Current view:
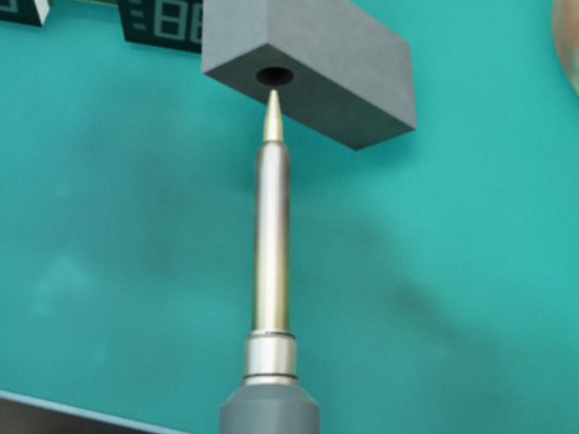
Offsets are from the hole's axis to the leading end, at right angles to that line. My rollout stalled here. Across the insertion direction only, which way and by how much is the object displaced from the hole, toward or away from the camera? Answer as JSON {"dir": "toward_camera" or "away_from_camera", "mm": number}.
{"dir": "toward_camera", "mm": 4.9}

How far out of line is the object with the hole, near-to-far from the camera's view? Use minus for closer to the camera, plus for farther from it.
-4.9 mm
